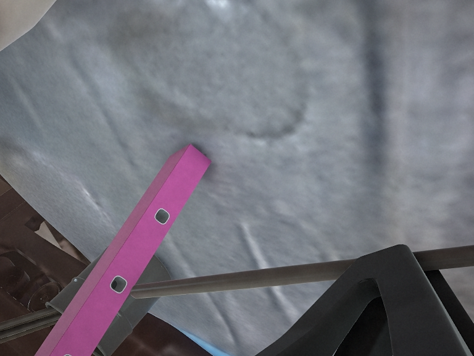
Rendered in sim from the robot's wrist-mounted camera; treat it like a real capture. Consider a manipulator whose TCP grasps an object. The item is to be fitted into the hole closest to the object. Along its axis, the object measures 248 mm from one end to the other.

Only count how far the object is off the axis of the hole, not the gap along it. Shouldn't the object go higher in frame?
Yes
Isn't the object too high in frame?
No
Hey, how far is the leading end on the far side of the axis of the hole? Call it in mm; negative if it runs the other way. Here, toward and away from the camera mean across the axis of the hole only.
-2.4
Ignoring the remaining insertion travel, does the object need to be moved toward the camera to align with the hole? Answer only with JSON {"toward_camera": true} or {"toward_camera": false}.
{"toward_camera": false}
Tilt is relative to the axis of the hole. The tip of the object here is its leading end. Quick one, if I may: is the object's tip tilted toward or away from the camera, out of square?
Toward
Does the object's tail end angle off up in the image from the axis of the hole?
Yes
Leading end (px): (135, 291)
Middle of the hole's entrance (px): (118, 284)
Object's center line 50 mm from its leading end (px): (194, 285)
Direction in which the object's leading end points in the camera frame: [-0.63, 0.22, 0.75]
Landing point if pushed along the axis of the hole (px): (114, 292)
